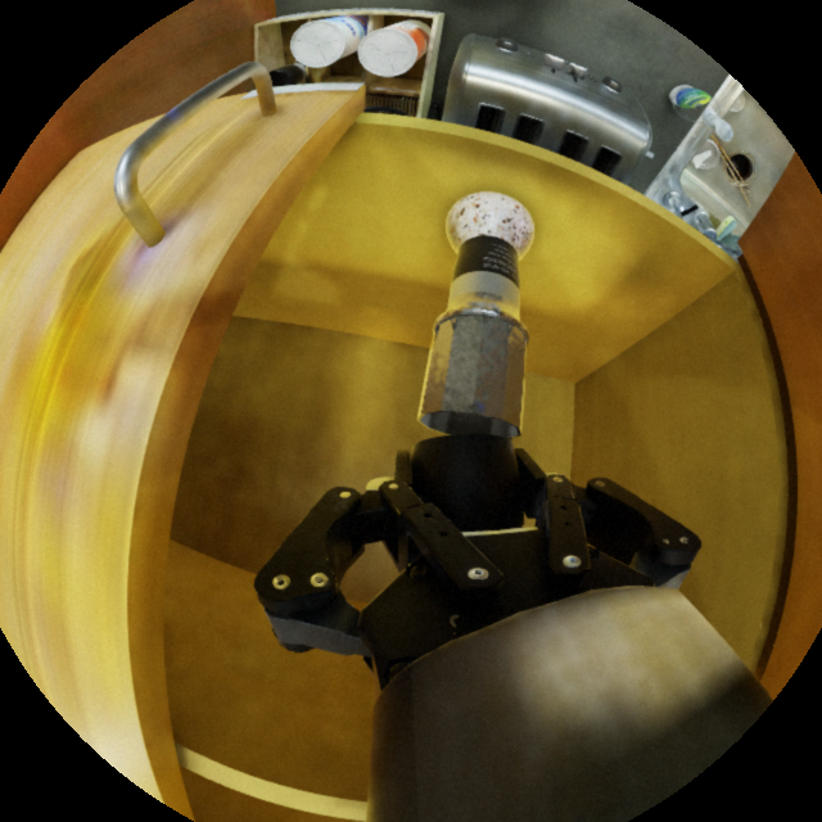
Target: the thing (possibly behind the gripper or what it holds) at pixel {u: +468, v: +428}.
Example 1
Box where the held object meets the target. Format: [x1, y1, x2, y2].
[370, 370, 550, 550]
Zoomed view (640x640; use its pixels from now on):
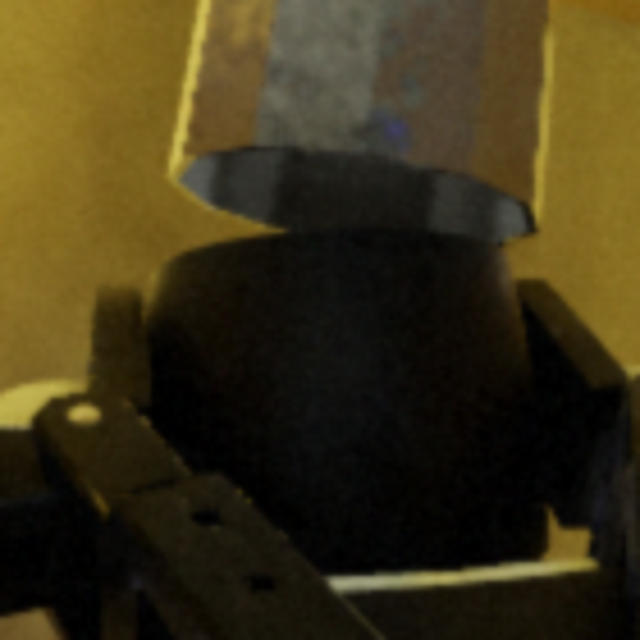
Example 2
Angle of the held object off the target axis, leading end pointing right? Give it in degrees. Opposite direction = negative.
-11
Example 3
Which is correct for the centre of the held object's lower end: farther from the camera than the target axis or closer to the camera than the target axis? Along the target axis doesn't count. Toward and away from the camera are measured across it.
farther
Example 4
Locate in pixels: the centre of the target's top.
(352, 207)
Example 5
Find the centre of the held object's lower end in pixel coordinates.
(330, 266)
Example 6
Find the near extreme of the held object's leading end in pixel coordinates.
(335, 226)
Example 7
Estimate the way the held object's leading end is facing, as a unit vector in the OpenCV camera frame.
[-0.01, -0.95, 0.30]
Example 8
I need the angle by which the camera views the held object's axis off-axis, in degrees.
79°
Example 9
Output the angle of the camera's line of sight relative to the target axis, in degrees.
76°
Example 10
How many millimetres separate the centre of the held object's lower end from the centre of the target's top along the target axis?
6 mm
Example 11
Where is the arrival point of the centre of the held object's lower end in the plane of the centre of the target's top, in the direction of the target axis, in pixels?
(336, 227)
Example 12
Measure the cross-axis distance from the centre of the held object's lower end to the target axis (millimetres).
13 mm
